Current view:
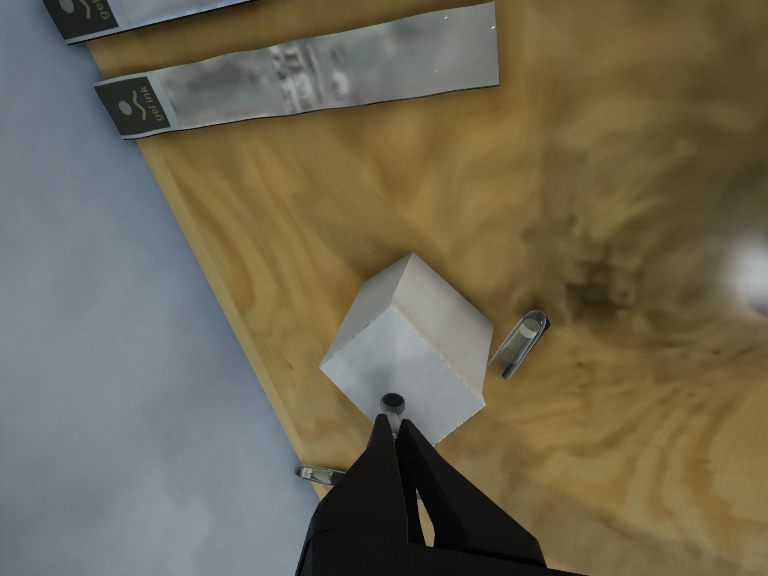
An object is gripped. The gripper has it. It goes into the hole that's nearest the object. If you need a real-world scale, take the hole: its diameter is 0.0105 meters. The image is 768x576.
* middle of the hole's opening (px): [392, 404]
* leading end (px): [387, 421]
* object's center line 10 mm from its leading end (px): [391, 431]
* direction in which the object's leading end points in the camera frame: [-0.14, -0.08, 0.99]
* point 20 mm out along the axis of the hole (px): [390, 429]
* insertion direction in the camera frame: [0.06, -0.20, 0.98]
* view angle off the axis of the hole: 26°
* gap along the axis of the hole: 5.4 mm
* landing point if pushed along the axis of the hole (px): [388, 415]
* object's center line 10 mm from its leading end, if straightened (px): [386, 434]
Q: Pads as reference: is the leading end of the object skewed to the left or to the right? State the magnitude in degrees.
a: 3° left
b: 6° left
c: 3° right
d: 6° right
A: a
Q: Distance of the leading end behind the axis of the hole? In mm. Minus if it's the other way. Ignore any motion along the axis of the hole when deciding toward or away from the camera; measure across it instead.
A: 4.8
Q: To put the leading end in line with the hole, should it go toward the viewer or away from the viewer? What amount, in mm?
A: 4.8 mm toward
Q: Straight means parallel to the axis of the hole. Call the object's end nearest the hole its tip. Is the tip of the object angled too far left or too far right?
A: Too far left
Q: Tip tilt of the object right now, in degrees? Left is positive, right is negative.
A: +11°
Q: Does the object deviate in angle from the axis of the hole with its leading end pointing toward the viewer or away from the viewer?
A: away
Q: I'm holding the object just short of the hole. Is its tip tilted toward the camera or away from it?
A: Away from the camera.
